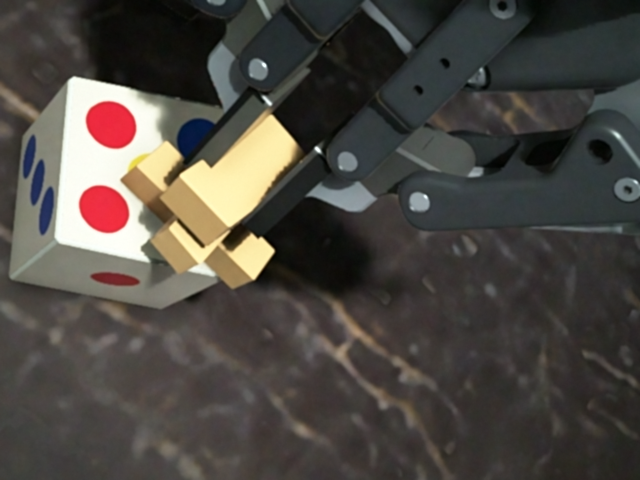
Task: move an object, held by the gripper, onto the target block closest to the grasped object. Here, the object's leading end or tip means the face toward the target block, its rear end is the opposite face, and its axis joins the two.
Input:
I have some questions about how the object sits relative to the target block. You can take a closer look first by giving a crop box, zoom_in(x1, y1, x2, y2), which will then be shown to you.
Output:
zoom_in(110, 130, 340, 360)
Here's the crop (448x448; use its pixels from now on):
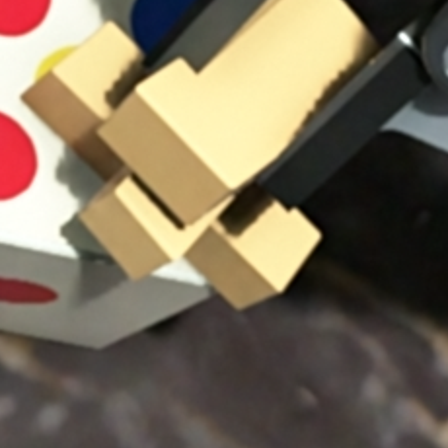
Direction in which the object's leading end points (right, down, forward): [-0.49, 0.35, 0.80]
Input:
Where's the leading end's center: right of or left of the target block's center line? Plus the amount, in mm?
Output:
Left, 2.5 mm
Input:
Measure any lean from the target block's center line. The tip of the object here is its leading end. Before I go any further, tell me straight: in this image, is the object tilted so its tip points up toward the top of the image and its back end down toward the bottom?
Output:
No
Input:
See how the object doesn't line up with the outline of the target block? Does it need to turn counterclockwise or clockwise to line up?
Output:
counterclockwise
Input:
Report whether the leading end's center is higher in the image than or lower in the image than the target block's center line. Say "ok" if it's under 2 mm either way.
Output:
ok
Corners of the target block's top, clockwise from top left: [288, 5], [348, 70], [177, 261], [110, 193]
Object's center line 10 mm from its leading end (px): [257, 90]
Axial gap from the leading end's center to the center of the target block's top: 2.8 mm
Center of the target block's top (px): [235, 129]
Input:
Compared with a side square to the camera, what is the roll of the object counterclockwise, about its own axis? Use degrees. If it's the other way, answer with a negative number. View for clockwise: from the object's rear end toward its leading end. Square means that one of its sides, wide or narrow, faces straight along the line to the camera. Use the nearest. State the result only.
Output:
-7
